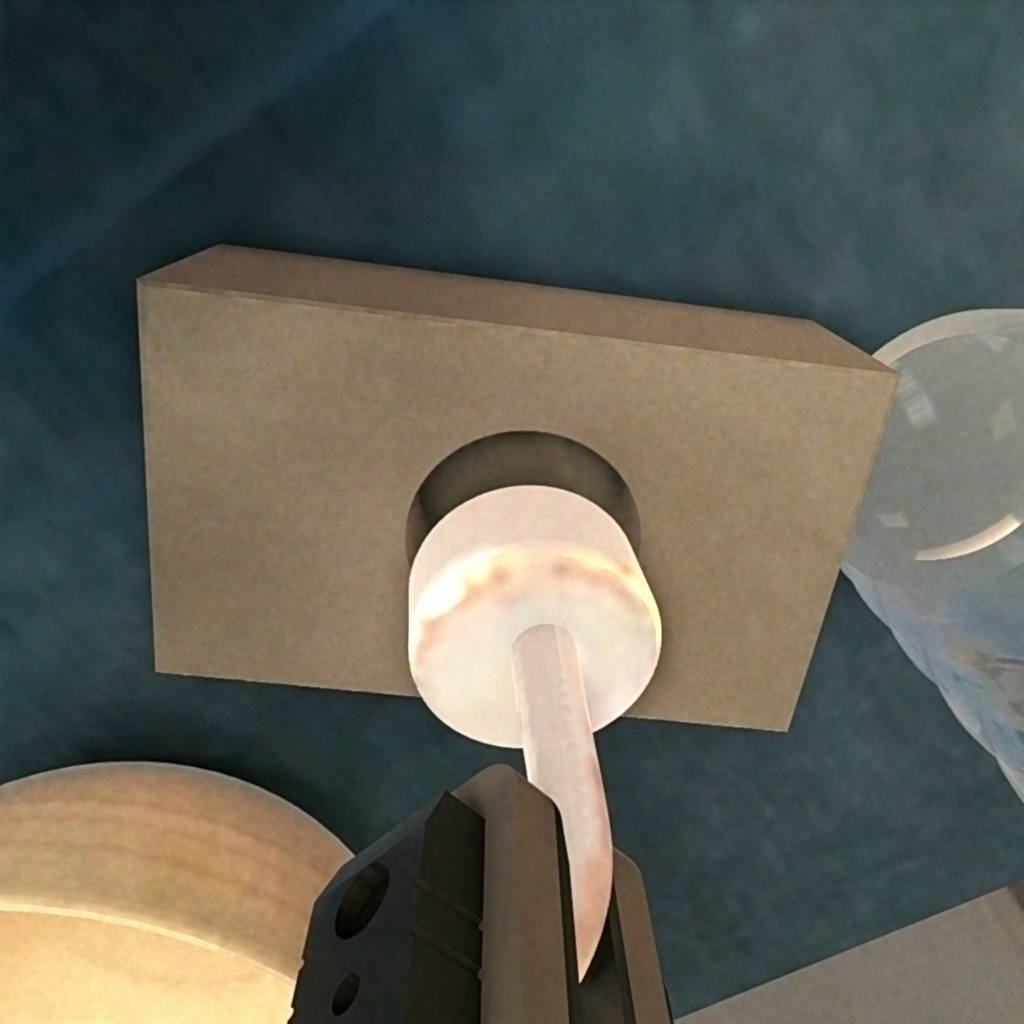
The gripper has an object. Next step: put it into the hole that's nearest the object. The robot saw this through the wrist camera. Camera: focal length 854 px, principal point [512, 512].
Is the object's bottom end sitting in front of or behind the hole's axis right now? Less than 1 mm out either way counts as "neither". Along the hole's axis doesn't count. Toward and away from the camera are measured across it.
Behind
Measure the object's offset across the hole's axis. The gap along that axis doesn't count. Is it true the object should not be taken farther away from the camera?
Yes
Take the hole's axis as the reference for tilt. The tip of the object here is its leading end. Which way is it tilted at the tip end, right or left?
left
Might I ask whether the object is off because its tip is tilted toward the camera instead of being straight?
Yes
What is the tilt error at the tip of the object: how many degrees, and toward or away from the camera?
4.9° toward the camera
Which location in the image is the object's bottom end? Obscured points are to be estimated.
[522, 580]
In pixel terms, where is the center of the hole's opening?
[523, 542]
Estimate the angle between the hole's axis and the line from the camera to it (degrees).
26.2 degrees
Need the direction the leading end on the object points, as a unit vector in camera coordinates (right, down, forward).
[-0.10, -0.48, 0.87]
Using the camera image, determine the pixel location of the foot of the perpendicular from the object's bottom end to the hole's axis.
[523, 550]
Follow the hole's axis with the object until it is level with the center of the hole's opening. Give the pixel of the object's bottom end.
[522, 572]
